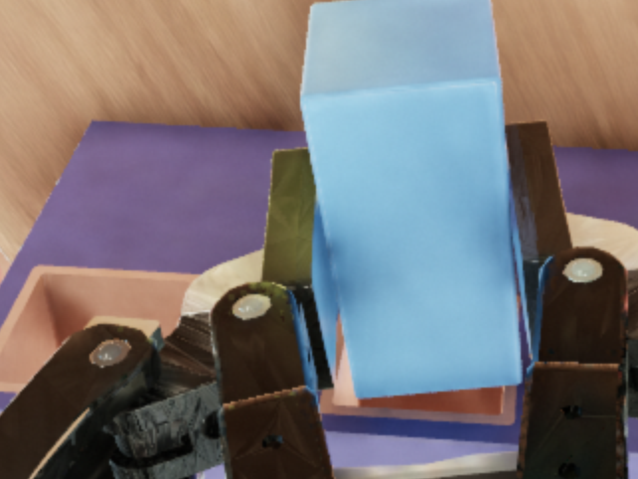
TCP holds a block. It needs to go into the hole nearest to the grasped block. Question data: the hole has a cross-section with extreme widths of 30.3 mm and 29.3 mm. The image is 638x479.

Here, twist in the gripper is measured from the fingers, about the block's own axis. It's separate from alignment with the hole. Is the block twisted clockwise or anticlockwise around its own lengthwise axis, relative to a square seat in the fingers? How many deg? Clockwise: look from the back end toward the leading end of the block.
1° clockwise
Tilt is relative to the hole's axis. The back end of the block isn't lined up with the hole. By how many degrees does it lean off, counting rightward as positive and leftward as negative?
-6°
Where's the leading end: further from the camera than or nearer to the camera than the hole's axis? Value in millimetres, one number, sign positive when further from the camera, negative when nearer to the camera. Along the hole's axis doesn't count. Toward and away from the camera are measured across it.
0.1
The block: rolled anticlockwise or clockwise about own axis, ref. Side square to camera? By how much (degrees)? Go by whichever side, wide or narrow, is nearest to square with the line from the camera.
3° clockwise
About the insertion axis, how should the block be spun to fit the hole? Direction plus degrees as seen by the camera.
CW 6°
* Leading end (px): (436, 335)
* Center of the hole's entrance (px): (424, 350)
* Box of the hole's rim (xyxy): [331, 291, 508, 416]
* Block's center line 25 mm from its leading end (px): (422, 224)
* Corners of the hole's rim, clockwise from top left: (354, 291), (508, 301), (502, 416), (331, 404)
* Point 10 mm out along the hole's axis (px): (424, 308)
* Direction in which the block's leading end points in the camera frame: [0.09, 0.79, 0.61]
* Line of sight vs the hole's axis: 47°
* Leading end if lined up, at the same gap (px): (424, 335)
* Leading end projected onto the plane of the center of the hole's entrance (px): (436, 350)
